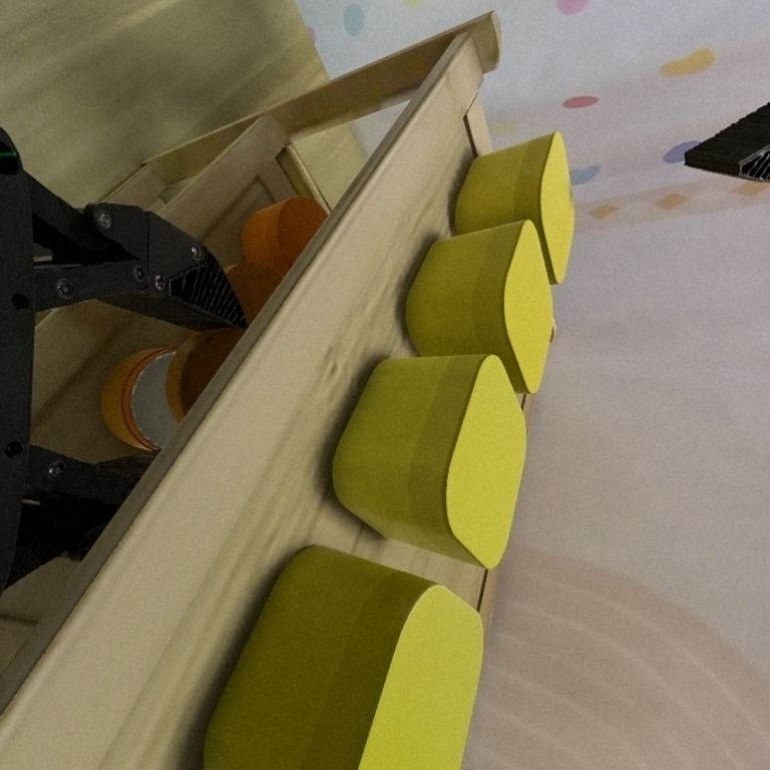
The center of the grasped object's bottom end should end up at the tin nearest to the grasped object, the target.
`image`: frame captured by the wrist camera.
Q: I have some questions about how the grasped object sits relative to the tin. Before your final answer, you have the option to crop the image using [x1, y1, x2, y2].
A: [50, 230, 300, 480]
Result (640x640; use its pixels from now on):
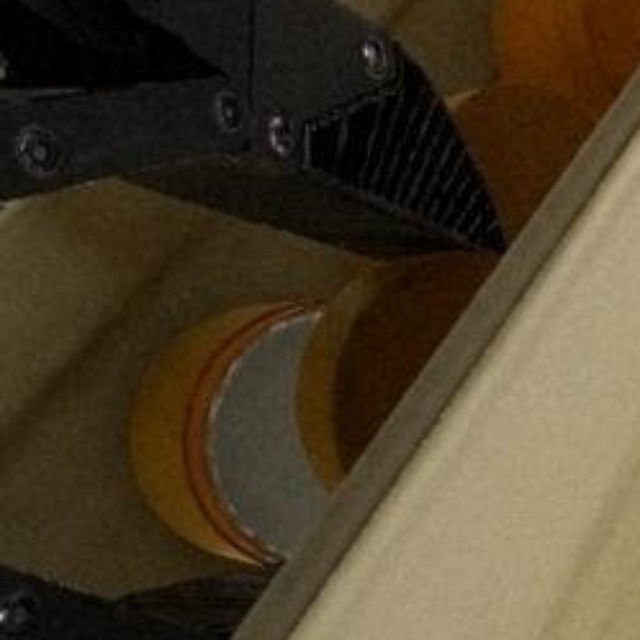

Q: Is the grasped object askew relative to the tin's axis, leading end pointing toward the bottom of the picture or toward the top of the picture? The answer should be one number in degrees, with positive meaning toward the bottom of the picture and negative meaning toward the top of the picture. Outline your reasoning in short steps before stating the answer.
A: Leading end at [443, 400]
10 mm back along its center line: [477, 400]
If it were straight, that would be at [476, 400]
The difference has a component of 0.8 px toward the top of the picture
At about 5.72 px/mm, that's 0.8 / 5.72 = 0.1 mm
Its rear end leans asin(0.1 / 10) = 1° that way, so its leading end points toward the bottom of the picture
Answer: 1

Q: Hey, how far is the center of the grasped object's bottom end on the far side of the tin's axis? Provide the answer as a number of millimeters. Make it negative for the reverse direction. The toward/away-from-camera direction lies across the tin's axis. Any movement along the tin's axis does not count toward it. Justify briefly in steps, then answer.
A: Leading end at [443, 400], tin at [354, 438]
Gap along the axis ≈ 17.8 mm
Pushed straight on, it lands at [388, 398]
Its miss has a component of 30.4 px further from the camera
Scale that way ≈ 5.16 px/mm
Offset = 30.4 / 5.16 = 5.9 mm
Answer: 5.9
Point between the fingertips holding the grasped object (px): [444, 400]
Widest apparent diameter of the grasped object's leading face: 290 px
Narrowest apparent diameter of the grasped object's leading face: 264 px
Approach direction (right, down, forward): [-0.82, -0.02, 0.57]
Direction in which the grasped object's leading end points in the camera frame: [-0.83, 0.00, 0.56]
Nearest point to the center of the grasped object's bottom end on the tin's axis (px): [409, 442]
